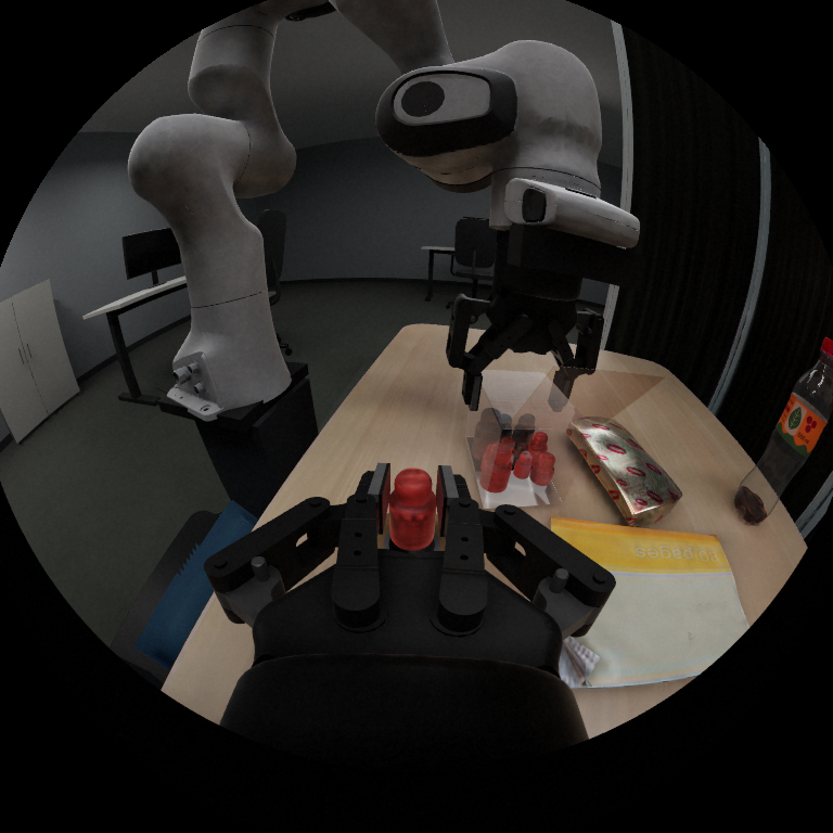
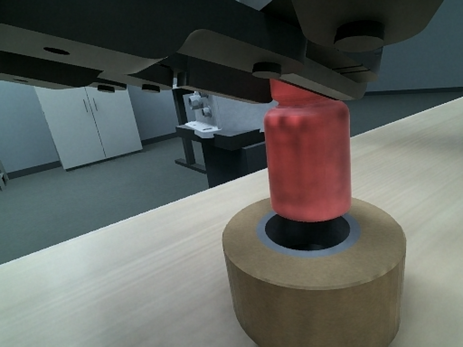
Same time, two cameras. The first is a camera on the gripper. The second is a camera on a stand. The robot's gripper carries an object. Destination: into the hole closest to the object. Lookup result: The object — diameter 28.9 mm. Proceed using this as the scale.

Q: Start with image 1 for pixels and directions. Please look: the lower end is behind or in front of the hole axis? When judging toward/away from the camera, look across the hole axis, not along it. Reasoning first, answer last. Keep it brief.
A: Image 1: lower end at (412, 533), hole at (411, 544)
Image 2: lower end at (309, 203), hole at (305, 226)
Let g be the gap along the axis, d the offset away from image 1's camera, and s the offset to the right in image 1
s ≈ -0.1 mm
In image 1 it looks 7.3 mm out along the axis: 0.54 g + 0.84 d = 7.3
In image 2 it looks 8.3 mm out along the axis: 0.86 g + 0.42 d - 0.29 s = 8.3
Solving: g = 7.8 mm, d = 3.7 mm
Answer: behind
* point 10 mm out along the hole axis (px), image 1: (412, 535)
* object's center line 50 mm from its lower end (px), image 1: (413, 480)
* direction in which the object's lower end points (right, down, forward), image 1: [-0.02, 0.84, 0.54]
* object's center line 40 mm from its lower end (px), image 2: (303, 94)
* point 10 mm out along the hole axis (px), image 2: (304, 202)
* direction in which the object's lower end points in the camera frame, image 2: [0.14, 0.94, 0.31]
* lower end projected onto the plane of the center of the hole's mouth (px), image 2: (310, 222)
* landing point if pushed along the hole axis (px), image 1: (411, 539)
